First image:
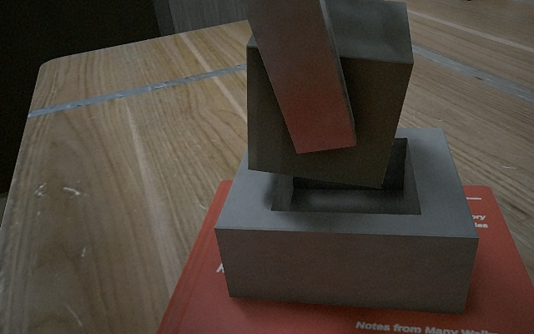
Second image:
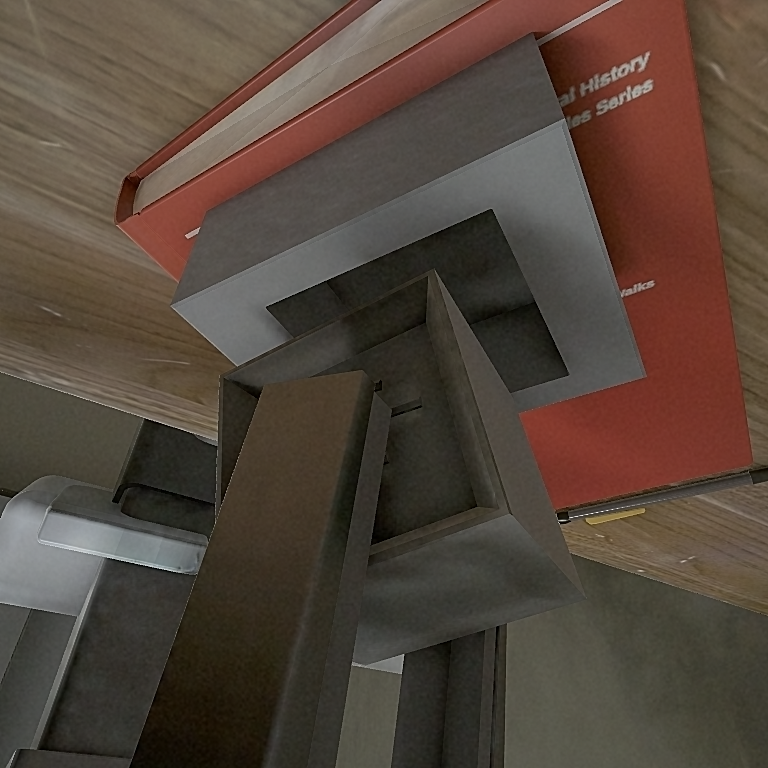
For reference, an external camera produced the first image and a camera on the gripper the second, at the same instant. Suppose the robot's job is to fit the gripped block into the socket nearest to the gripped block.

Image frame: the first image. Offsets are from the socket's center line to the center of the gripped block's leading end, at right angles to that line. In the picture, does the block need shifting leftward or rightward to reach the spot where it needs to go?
It needs shifting rightward.
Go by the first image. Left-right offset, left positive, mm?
10.9 mm
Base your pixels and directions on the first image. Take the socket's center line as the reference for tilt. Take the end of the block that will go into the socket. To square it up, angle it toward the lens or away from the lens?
Toward the lens
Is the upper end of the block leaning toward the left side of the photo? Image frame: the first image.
No
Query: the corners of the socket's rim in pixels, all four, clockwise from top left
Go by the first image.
(289, 138), (407, 137), (421, 215), (270, 210)
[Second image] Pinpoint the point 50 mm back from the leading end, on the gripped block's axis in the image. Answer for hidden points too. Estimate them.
(416, 587)
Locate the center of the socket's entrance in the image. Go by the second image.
(425, 343)
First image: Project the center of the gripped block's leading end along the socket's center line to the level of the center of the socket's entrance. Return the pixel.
(321, 165)
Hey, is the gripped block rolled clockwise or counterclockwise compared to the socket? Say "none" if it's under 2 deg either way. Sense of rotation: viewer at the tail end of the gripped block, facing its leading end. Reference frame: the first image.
none
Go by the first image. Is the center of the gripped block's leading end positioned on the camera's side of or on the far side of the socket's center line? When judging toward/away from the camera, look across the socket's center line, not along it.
Far side
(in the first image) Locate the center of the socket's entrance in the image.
(345, 170)
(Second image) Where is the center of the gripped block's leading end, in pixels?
(378, 387)
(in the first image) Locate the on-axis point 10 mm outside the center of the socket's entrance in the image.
(345, 152)
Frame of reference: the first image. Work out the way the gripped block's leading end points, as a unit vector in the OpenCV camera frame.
[-0.02, 0.76, 0.65]
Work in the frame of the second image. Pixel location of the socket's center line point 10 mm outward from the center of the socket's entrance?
(426, 372)
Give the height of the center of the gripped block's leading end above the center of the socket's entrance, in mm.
13.9 mm
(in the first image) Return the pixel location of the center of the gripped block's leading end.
(319, 139)
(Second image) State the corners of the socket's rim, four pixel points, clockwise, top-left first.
(264, 307), (491, 208), (570, 375), (382, 431)
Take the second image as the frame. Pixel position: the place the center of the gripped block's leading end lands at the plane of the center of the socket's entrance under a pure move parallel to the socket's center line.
(380, 346)
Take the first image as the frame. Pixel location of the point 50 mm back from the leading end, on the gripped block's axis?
(332, 32)
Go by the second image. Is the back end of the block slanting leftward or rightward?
It slants rightward.
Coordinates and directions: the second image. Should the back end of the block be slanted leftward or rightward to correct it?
It should be slanted leftward.
